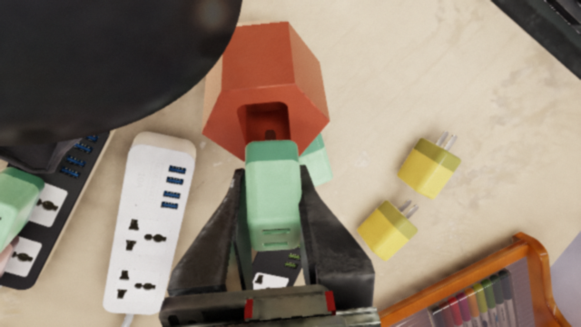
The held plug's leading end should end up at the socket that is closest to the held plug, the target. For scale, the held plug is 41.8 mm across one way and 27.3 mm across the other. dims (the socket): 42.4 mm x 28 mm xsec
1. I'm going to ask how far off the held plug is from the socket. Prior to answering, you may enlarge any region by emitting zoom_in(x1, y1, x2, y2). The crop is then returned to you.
zoom_in(140, 40, 380, 280)
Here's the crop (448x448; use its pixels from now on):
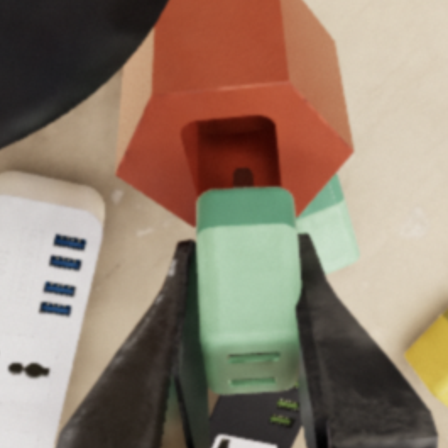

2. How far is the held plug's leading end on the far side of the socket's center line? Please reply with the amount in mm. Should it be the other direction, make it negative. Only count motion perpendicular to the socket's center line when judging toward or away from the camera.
3.4

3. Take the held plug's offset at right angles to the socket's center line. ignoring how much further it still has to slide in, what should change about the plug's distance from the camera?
make it closer

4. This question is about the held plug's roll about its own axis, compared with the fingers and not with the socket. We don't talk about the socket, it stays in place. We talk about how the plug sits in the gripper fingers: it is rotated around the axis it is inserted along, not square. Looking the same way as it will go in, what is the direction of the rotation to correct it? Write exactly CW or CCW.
CCW

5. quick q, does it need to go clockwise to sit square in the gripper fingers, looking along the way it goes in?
no

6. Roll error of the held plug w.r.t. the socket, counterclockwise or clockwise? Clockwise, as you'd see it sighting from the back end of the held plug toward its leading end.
clockwise

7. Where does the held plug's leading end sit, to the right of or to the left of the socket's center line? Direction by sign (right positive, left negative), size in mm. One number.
2.2
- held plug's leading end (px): [242, 181]
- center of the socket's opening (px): [234, 164]
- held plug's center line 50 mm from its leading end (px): [251, 329]
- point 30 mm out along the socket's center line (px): [238, 246]
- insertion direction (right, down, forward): [-0.07, -0.83, 0.55]
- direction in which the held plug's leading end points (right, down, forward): [-0.08, -0.84, 0.53]
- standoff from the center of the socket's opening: 3.9 mm
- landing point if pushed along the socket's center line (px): [241, 171]
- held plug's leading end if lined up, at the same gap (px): [234, 174]
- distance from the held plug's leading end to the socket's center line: 4.1 mm
